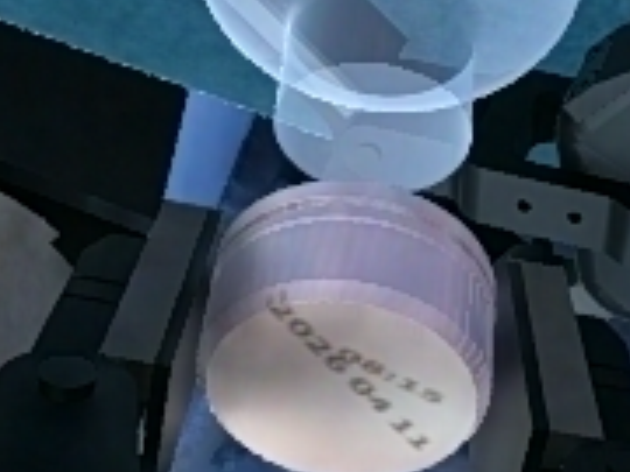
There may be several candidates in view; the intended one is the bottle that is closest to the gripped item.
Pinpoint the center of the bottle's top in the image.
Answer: (372, 132)

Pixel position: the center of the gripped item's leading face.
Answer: (353, 284)

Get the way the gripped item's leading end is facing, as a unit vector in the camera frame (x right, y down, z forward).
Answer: [0.10, -0.63, 0.77]

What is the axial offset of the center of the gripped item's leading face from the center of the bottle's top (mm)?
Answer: 22

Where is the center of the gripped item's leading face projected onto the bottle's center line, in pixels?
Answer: (355, 276)

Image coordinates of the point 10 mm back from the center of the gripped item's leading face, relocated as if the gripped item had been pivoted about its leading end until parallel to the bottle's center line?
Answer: (345, 357)

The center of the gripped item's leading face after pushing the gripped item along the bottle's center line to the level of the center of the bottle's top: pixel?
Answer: (370, 140)

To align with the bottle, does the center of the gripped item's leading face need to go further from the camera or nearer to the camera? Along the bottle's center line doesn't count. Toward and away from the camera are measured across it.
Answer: Nearer

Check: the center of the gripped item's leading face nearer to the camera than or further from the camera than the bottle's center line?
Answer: Further

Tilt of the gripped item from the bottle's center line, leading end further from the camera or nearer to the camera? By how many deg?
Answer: 9 degrees further

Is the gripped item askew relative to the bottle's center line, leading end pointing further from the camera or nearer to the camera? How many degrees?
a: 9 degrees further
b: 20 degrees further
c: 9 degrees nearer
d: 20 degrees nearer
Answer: a

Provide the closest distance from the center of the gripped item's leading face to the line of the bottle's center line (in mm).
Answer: 2
